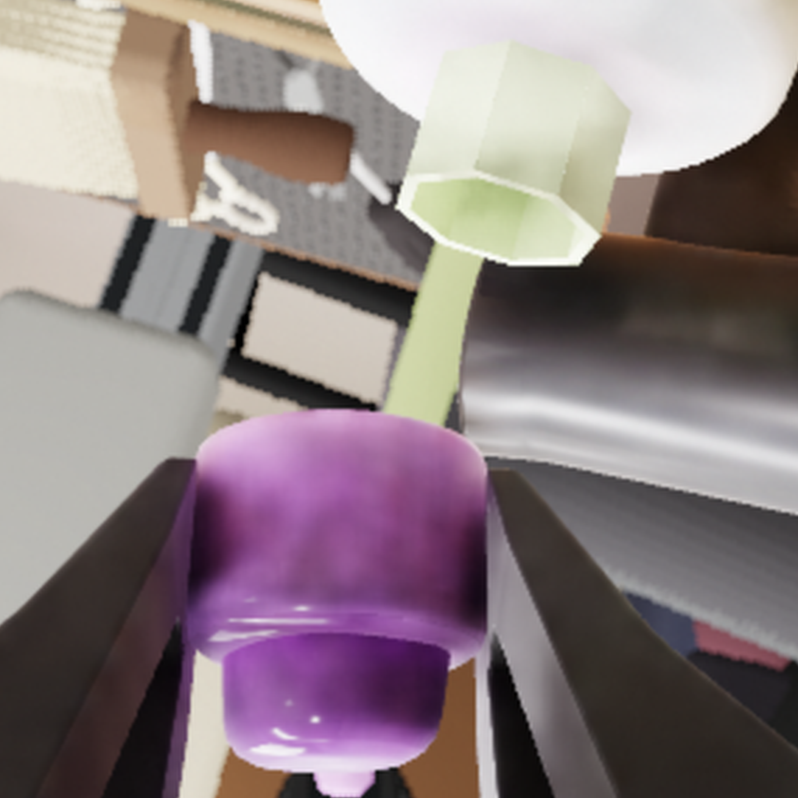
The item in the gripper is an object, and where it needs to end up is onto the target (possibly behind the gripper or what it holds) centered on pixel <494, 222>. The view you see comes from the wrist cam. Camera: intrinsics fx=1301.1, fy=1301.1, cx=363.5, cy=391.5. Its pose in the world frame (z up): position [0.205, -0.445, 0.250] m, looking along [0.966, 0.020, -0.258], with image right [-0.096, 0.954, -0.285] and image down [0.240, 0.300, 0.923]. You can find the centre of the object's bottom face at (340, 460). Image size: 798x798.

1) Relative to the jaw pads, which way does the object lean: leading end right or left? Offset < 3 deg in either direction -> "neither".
neither
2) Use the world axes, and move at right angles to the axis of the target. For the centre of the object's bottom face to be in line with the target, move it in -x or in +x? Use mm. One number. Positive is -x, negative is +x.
-6.7
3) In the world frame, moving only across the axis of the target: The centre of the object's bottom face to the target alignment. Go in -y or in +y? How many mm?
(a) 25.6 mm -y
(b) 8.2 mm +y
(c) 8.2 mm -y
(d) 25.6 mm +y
b
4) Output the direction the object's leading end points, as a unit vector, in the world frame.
[0.16, -0.26, -0.95]
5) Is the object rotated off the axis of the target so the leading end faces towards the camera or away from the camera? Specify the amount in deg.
away, 9 deg
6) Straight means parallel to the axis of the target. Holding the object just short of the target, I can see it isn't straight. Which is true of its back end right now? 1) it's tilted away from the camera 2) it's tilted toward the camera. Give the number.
2
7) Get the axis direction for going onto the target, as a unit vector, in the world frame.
[0.00, 0.00, -1.00]
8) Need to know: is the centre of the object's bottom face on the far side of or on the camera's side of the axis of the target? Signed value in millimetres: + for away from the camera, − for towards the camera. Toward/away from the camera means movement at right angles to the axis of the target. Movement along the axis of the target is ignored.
-7.1
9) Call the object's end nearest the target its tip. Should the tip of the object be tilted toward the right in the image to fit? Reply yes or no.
yes
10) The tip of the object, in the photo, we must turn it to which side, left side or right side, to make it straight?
right
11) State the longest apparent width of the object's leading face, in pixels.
293 px
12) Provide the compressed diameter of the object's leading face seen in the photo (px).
102 px
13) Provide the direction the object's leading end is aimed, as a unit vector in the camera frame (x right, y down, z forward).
[0.01, -0.92, 0.39]
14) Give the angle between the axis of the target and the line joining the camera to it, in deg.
66 deg
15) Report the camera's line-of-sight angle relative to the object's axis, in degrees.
70 deg
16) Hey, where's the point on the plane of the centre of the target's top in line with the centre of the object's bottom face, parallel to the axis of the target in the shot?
(429, 172)
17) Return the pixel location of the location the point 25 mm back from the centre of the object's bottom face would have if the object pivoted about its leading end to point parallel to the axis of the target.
(259, 722)
